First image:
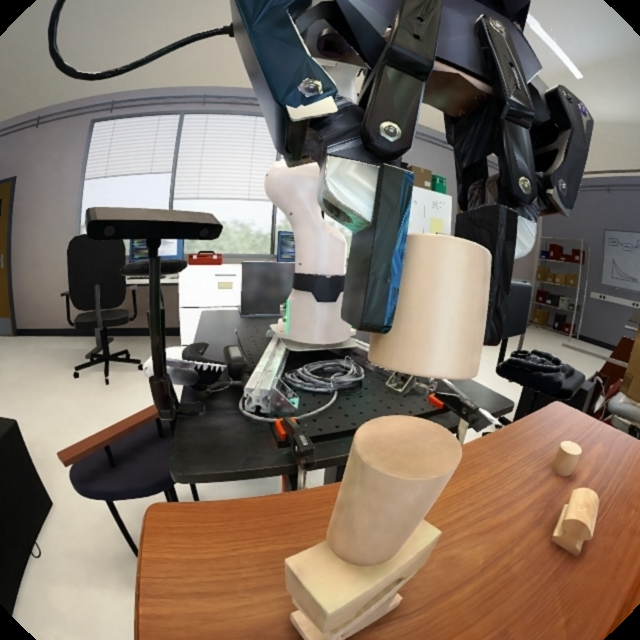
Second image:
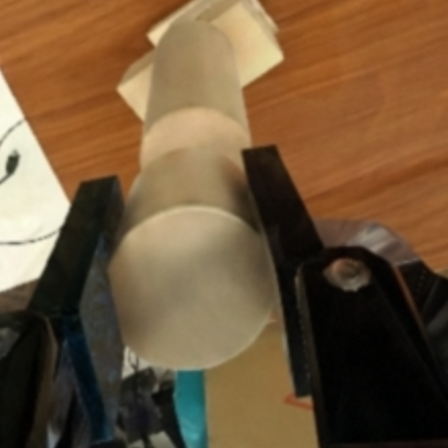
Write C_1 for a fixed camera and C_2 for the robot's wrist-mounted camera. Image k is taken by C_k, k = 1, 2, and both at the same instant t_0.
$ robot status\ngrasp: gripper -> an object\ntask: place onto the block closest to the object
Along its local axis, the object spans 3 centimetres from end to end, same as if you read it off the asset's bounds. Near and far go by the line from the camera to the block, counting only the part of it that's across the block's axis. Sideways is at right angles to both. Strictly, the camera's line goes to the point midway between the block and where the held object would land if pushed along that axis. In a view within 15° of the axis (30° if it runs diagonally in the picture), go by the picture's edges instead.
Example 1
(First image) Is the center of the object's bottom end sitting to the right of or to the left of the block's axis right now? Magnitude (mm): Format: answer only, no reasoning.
left, 0.3 mm
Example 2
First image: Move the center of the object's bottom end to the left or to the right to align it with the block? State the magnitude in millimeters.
right, 0.3 mm
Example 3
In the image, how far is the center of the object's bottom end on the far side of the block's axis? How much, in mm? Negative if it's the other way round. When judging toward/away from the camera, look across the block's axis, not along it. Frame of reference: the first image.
0.6
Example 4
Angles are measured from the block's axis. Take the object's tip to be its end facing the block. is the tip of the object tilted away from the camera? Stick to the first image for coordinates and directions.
no
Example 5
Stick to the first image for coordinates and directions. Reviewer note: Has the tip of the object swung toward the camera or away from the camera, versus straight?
The tip has swung 11° toward the camera.
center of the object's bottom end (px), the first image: (422, 367)
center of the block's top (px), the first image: (408, 441)
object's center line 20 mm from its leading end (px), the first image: (433, 288)
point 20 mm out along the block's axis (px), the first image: (422, 376)
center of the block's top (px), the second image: (196, 160)
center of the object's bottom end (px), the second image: (190, 208)
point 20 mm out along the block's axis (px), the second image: (191, 204)
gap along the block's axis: 22.3 mm
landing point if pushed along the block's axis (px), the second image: (196, 158)
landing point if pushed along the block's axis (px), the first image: (408, 440)
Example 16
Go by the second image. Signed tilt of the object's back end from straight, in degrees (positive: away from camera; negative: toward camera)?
-10°
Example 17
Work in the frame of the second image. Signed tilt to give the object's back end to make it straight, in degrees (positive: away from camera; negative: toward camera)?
+10°
